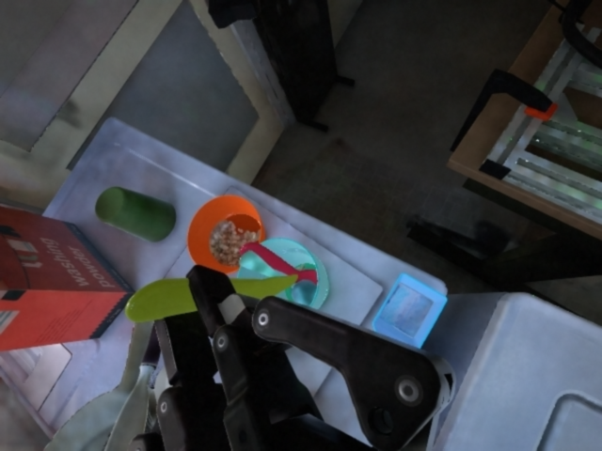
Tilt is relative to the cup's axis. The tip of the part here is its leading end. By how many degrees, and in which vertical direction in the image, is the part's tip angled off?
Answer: 6.2° up
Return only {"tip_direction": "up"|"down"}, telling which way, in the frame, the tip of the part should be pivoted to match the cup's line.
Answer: {"tip_direction": "down"}
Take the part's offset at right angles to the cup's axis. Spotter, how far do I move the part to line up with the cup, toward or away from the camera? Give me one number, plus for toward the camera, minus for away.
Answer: -21.2 mm
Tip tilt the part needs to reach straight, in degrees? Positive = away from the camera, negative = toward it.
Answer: +4.0°
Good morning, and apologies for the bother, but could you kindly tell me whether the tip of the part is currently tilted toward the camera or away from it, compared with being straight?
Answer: Toward
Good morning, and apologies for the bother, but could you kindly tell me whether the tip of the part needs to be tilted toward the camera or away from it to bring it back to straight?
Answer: Away
